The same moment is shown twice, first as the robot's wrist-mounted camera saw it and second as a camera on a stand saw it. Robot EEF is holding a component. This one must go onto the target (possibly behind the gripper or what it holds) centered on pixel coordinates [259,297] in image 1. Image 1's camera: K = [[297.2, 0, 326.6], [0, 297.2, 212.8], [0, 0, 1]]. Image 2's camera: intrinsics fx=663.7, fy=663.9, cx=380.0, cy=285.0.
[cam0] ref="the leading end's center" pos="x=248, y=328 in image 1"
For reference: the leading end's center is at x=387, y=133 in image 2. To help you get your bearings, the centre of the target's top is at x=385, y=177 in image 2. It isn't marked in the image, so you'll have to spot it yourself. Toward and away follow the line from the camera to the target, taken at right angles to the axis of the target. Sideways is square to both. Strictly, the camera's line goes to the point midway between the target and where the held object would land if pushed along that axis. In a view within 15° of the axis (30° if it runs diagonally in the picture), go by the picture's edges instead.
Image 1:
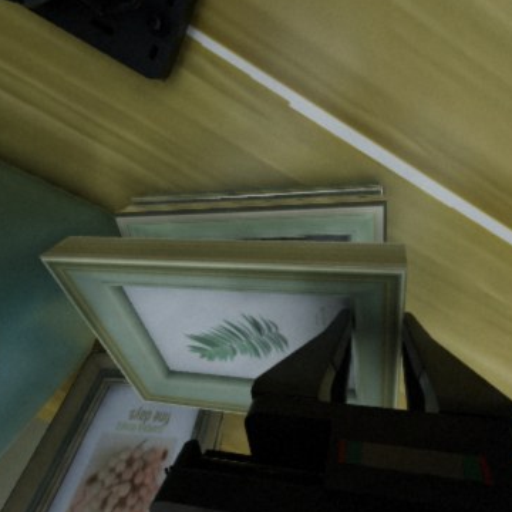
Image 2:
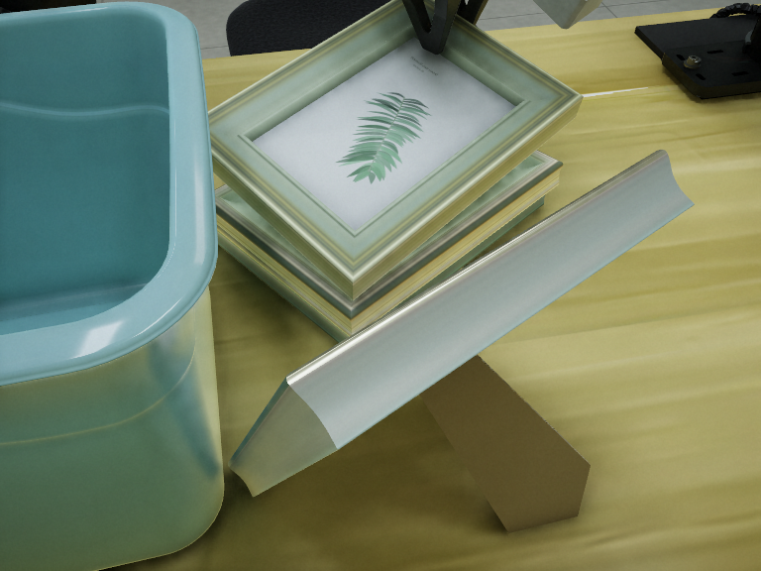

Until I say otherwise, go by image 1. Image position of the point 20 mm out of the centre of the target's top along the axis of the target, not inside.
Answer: x=251, y=314

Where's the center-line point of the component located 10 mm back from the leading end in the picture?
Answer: x=242, y=341

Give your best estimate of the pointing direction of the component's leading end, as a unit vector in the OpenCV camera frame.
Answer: [0.15, -0.51, 0.85]

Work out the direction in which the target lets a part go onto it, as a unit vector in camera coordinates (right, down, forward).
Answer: [0.04, -0.33, 0.94]

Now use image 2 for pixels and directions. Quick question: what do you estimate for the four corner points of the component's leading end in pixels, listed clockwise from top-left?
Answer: x=188, y=149, x=412, y=10, x=574, y=118, x=352, y=301

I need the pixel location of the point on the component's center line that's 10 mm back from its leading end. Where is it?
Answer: x=387, y=122

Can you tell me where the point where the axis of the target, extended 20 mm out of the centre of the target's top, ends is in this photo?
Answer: x=385, y=151

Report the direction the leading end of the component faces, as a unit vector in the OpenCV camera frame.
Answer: [-0.03, 0.51, 0.86]

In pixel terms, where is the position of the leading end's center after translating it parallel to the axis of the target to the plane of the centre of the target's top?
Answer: x=387, y=177

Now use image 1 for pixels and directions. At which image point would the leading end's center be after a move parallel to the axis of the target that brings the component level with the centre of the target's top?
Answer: x=261, y=298

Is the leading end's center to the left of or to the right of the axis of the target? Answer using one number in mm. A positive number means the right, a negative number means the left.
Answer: 1.5

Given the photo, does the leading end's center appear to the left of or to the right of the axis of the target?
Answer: right

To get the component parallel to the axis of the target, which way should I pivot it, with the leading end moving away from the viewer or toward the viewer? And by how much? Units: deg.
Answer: 13 deg away

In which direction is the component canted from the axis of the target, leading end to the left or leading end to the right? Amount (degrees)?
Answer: 1 deg right

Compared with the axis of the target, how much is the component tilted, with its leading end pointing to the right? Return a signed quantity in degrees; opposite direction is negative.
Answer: 1
